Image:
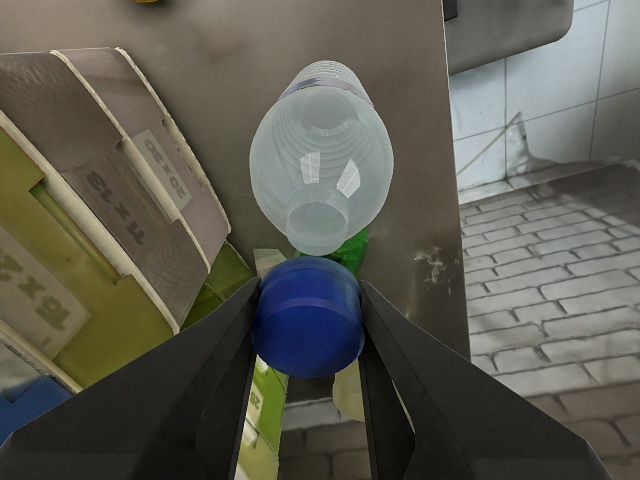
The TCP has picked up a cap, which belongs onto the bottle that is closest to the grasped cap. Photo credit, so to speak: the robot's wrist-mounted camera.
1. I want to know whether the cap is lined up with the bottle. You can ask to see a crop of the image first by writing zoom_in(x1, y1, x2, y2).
zoom_in(160, 170, 380, 390)
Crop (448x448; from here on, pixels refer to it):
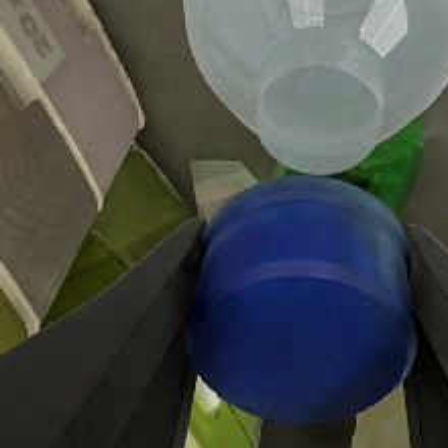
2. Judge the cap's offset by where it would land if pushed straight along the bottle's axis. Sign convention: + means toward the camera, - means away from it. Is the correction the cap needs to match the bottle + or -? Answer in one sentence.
The correction is +.
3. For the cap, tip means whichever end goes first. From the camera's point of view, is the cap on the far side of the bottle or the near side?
The far side
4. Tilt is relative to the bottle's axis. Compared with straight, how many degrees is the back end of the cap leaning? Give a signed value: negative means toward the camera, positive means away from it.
-2.1°
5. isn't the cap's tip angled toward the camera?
no
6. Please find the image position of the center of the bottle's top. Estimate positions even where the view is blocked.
(318, 123)
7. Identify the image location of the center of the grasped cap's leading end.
(305, 262)
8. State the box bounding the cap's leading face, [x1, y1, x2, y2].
[201, 175, 409, 336]
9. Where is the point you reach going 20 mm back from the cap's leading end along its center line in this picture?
(300, 355)
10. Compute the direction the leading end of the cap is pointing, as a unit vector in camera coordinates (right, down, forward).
[0.01, -0.51, 0.86]
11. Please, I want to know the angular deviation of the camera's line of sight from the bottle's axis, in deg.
31.2°
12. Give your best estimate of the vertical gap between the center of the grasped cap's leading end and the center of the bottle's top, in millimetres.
33 mm
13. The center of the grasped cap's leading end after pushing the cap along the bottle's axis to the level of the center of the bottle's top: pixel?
(314, 153)
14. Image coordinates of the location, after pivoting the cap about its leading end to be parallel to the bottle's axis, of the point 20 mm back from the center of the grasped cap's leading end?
(297, 359)
